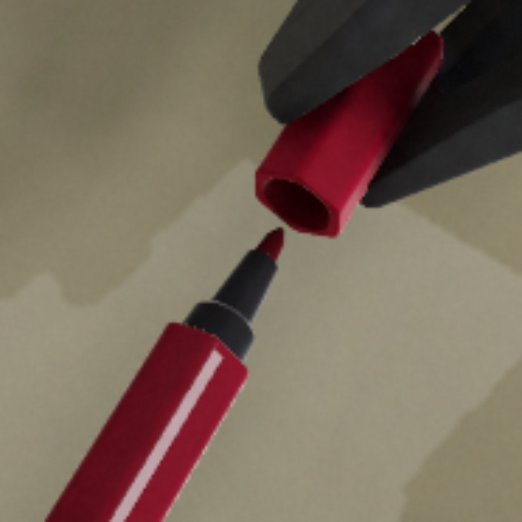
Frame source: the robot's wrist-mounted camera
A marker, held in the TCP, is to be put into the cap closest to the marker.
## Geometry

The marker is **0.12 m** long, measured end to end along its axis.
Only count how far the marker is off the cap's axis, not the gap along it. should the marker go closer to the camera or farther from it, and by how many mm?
closer to the camera, 1.7 mm

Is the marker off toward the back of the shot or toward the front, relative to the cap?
Toward the back
